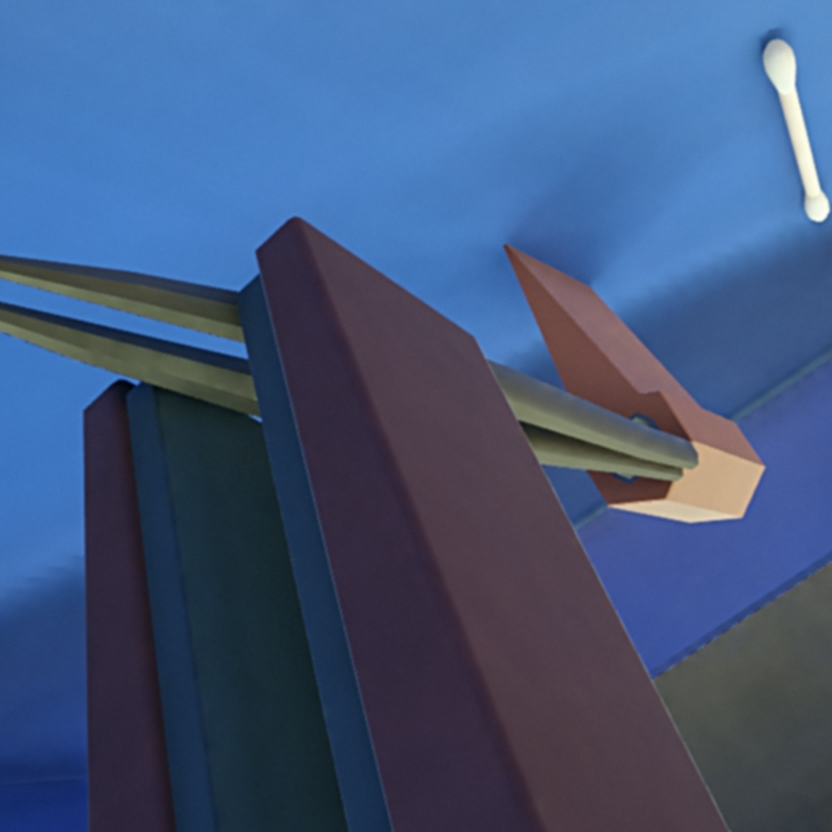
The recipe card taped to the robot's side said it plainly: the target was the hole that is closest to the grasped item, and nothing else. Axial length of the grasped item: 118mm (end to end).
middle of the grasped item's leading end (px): (678, 459)
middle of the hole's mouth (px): (633, 448)
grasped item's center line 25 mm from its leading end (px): (606, 442)
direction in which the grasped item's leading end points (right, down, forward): [0.42, 0.12, 0.90]
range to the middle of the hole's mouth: 18.3 cm
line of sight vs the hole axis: 24.6 deg
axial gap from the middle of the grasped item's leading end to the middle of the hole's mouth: 2 mm
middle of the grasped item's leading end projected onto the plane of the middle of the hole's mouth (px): (682, 461)
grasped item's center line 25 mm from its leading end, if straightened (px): (606, 436)
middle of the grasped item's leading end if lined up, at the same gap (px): (628, 446)

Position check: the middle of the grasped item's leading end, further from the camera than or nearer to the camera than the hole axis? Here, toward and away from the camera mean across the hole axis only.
nearer

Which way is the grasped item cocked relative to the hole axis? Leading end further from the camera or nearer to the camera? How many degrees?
0.7 deg further

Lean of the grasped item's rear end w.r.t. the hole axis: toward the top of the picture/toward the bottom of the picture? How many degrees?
1.4 deg down
